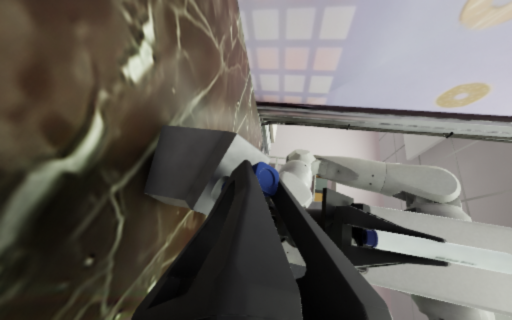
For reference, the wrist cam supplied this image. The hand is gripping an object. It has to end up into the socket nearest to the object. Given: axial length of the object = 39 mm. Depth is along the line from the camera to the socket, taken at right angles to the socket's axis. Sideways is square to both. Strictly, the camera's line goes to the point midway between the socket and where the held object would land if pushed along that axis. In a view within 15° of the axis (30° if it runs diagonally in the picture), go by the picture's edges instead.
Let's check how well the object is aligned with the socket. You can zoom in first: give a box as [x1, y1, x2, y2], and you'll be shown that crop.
[180, 130, 310, 260]
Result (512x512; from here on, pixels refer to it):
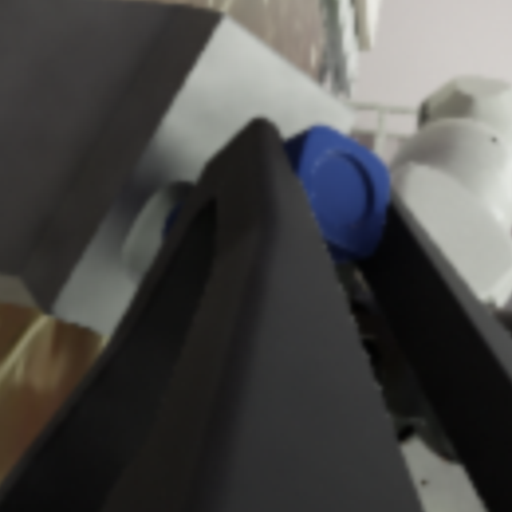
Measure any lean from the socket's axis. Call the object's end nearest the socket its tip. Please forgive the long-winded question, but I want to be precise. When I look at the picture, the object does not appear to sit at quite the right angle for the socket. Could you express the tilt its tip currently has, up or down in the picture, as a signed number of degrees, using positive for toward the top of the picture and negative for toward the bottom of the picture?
-25°
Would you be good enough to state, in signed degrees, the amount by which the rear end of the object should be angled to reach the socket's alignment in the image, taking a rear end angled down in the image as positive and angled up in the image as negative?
+25°
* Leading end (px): [202, 240]
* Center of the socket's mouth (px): [182, 242]
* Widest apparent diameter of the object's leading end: 92 px
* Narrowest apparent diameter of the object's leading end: 80 px
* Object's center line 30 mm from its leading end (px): [303, 204]
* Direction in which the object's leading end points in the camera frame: [-0.58, 0.30, 0.75]
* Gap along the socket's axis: 7.2 mm
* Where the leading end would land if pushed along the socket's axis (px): [184, 227]
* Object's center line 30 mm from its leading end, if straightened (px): [299, 313]
